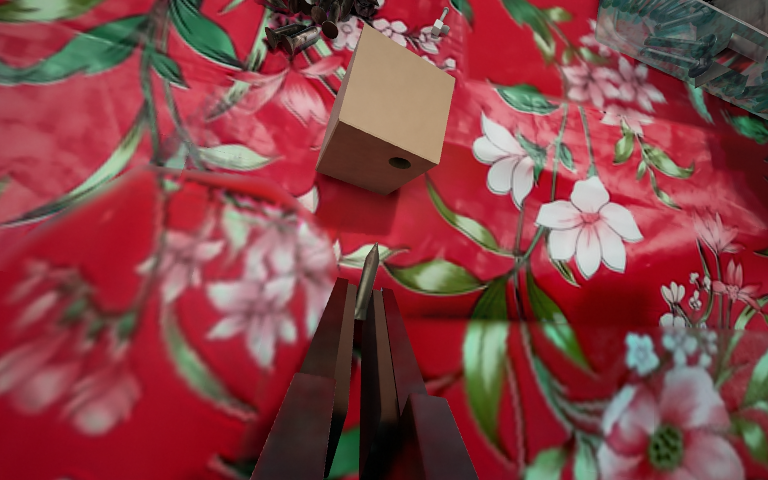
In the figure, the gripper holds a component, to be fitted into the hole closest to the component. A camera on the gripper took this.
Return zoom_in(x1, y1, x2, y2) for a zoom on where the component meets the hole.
zoom_in(250, 110, 480, 340)
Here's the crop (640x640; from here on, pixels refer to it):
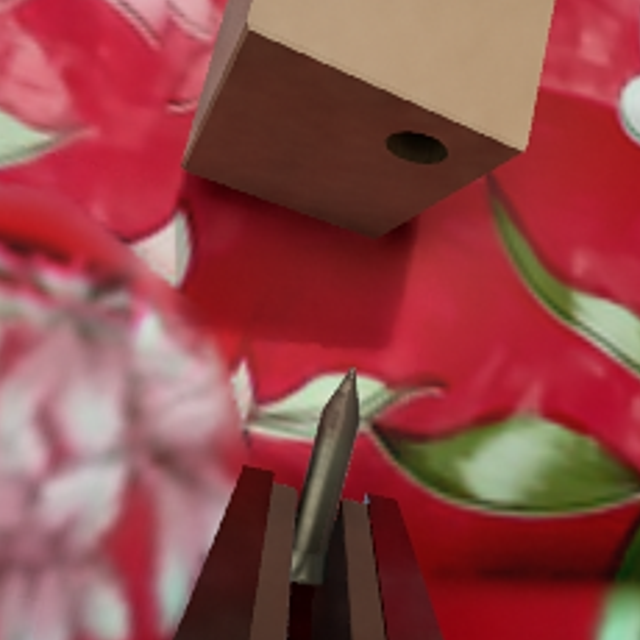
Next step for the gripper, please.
Tilt the component's rear end 13 degrees nearer to the camera, pivoting on its leading end. Shift the component 1.7 mm to the right. Then slide it straight in.
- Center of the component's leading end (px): (353, 367)
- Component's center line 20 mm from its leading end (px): (310, 535)
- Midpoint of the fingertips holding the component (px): (304, 546)
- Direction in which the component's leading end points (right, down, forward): [0.25, -0.97, -0.05]
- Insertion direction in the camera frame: [0.21, -0.96, 0.17]
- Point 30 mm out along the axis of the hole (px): (363, 390)
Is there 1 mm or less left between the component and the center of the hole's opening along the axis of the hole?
No
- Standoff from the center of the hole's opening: 27.6 mm
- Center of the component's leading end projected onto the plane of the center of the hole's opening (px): (402, 146)
